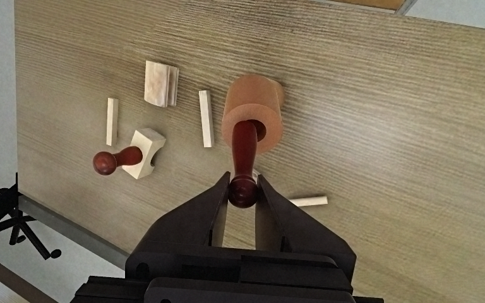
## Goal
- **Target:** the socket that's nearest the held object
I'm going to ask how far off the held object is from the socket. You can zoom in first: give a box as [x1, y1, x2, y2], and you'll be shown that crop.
[200, 100, 310, 210]
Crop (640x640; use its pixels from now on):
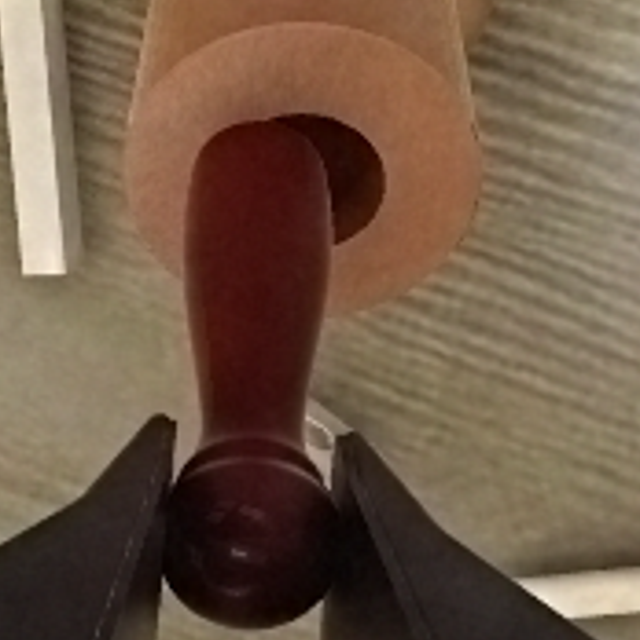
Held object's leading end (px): (258, 174)
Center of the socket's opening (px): (301, 185)
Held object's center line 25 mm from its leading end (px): (254, 292)
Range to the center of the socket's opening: 19.2 cm
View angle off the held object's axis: 35°
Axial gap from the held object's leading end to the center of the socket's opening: 1.4 mm
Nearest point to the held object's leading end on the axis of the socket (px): (301, 191)
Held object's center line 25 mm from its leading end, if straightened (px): (253, 291)
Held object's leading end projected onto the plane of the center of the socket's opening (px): (259, 168)
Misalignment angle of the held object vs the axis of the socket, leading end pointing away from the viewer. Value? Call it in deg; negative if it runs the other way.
0
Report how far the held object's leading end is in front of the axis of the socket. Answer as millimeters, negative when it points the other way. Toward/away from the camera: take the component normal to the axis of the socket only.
+2.6
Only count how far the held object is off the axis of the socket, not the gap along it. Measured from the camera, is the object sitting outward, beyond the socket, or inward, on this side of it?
Inward
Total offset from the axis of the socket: 6.3 mm
